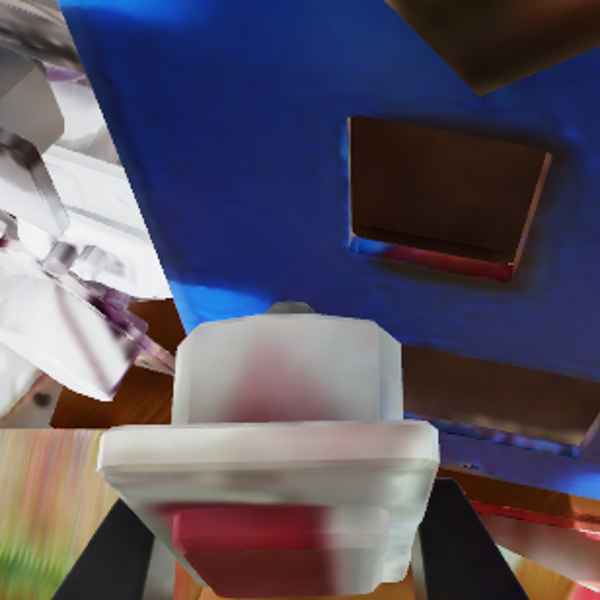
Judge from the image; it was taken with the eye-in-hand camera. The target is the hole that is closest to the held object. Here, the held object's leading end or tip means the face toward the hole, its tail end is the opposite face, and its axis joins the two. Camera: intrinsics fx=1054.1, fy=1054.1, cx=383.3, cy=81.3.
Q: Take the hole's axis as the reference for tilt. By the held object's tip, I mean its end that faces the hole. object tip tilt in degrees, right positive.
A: -13
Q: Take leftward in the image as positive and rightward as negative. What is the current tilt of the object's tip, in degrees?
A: 13°
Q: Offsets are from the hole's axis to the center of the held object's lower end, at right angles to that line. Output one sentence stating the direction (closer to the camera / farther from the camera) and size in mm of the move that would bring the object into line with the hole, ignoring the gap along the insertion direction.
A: Move it 1.6 mm farther from the camera.
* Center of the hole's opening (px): (438, 206)
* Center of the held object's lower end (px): (294, 333)
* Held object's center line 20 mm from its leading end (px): (291, 553)
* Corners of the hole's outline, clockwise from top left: (345, 113), (554, 149), (512, 281), (349, 251)
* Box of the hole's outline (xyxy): [345, 113, 554, 281]
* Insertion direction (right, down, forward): [0.19, -0.82, 0.54]
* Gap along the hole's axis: 17.6 mm
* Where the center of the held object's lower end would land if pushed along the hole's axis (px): (332, 177)
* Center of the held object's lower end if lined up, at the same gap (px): (410, 364)
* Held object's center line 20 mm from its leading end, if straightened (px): (241, 548)
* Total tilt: 13 deg
